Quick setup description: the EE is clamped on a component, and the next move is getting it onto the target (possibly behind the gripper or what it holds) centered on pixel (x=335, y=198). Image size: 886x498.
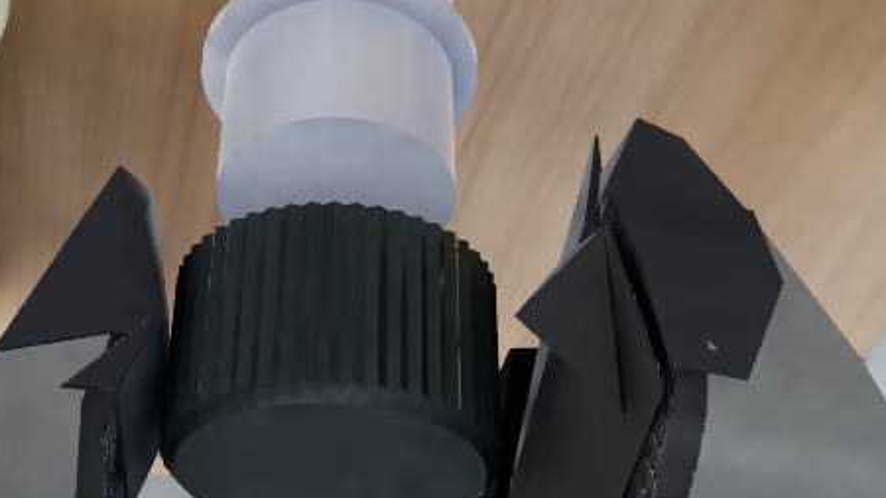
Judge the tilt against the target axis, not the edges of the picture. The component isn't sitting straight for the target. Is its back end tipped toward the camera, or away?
Away
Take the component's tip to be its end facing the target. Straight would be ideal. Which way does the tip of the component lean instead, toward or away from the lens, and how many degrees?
Toward the lens, 4°
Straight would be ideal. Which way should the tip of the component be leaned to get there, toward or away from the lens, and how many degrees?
Away from the lens, 4°
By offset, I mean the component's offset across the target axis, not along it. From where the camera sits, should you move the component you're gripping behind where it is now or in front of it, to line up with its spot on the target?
Behind
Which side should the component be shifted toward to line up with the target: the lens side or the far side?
the far side
